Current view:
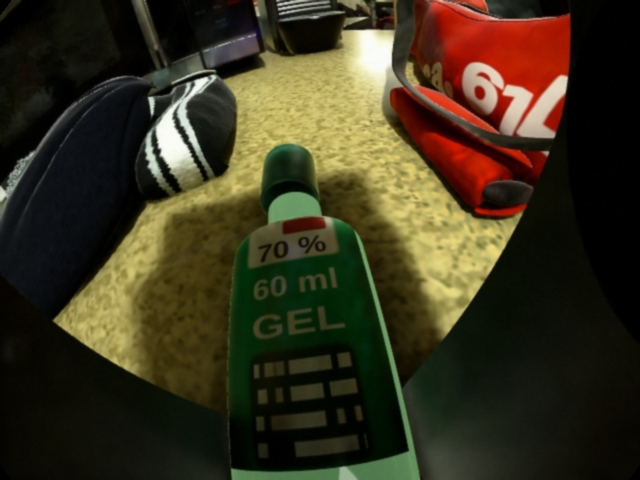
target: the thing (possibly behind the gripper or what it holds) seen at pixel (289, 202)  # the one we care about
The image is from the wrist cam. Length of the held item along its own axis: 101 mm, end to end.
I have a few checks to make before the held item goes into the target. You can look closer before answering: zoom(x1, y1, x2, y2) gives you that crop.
zoom(190, 140, 480, 430)
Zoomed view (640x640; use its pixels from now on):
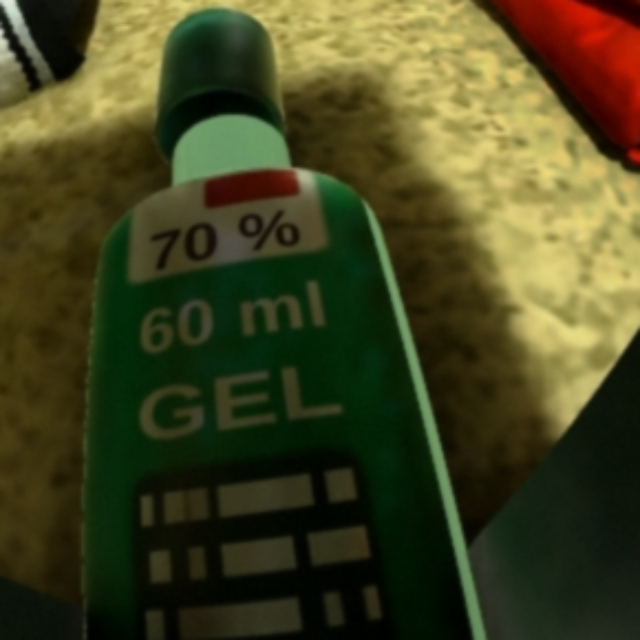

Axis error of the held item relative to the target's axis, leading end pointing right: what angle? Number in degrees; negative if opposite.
-2

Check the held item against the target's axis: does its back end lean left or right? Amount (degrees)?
Right, 2 degrees

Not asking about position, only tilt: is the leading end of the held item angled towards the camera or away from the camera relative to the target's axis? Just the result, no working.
Away

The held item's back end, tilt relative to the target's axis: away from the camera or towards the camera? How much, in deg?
Towards, 3 degrees

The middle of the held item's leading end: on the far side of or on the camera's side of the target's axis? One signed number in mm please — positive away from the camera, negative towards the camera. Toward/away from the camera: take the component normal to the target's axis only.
1.0
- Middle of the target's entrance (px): [219, 137]
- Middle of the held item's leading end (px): [230, 161]
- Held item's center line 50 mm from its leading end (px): [260, 459]
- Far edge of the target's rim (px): [221, 178]
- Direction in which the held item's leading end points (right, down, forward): [-0.12, -0.73, 0.67]
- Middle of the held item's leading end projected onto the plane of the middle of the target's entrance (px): [230, 141]
